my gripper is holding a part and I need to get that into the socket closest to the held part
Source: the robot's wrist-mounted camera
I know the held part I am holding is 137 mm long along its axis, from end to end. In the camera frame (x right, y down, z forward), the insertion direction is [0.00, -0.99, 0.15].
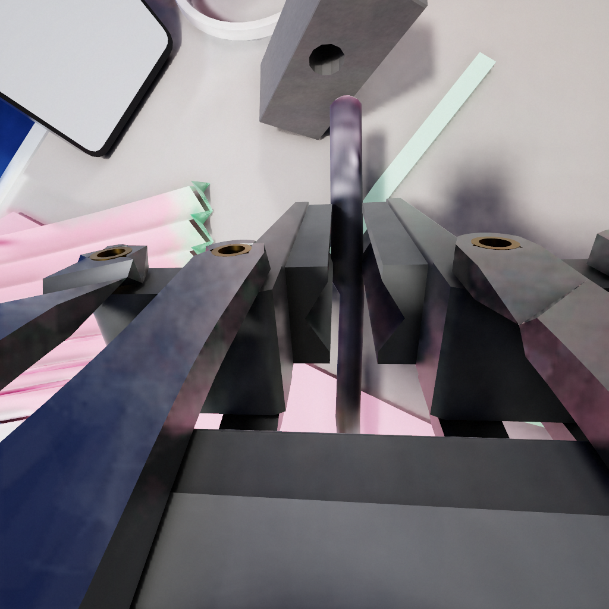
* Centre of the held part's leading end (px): (345, 102)
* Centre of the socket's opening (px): (326, 60)
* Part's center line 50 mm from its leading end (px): (345, 246)
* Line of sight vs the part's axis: 57°
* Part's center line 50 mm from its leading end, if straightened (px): (348, 241)
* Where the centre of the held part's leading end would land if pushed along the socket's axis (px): (344, 57)
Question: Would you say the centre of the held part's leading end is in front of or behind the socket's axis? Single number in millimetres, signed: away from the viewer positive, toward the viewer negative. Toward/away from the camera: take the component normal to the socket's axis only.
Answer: -0.5
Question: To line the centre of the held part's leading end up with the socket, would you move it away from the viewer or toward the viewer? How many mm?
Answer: Away, 0.5 mm
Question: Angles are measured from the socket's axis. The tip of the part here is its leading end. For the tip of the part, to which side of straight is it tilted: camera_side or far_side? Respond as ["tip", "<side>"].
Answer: ["tip", "camera_side"]
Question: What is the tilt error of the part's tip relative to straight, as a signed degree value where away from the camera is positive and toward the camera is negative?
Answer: -6°
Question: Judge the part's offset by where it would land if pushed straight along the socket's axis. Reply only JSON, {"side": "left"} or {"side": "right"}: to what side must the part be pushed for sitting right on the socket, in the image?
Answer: {"side": "left"}
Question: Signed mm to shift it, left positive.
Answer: 6.4 mm
